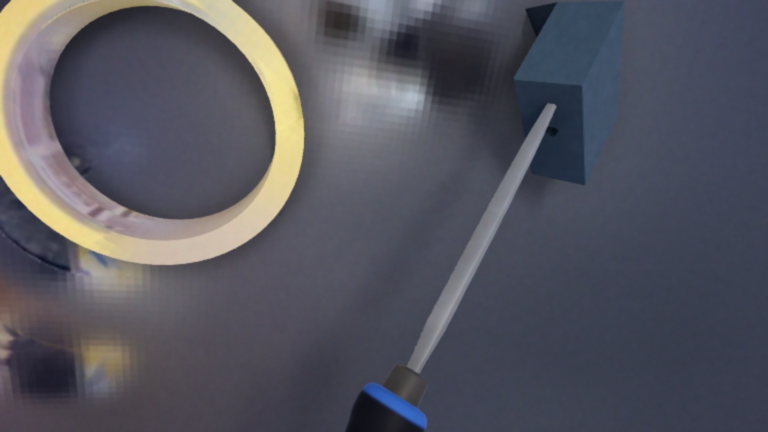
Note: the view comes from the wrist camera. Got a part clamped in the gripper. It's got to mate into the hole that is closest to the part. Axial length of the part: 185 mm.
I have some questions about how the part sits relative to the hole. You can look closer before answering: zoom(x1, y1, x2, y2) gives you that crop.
zoom(490, 20, 670, 200)
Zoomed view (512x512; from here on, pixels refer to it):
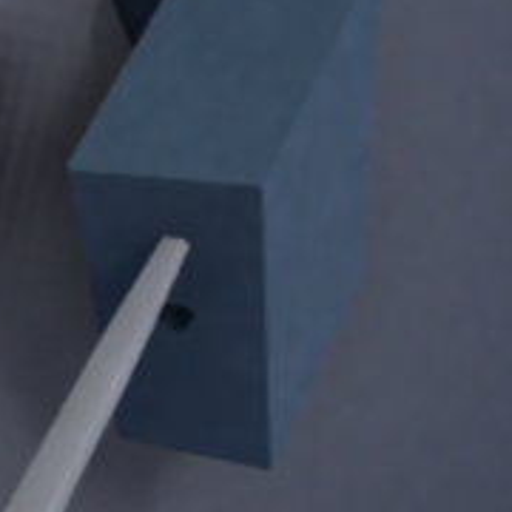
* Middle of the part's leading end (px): (173, 245)
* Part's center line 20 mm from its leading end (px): (103, 379)
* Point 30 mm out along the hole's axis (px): (78, 503)
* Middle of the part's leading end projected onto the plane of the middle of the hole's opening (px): (189, 214)
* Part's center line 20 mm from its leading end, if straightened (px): (103, 379)
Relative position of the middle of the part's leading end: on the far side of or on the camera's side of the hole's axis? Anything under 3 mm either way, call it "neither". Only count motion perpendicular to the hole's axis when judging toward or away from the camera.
Camera's side
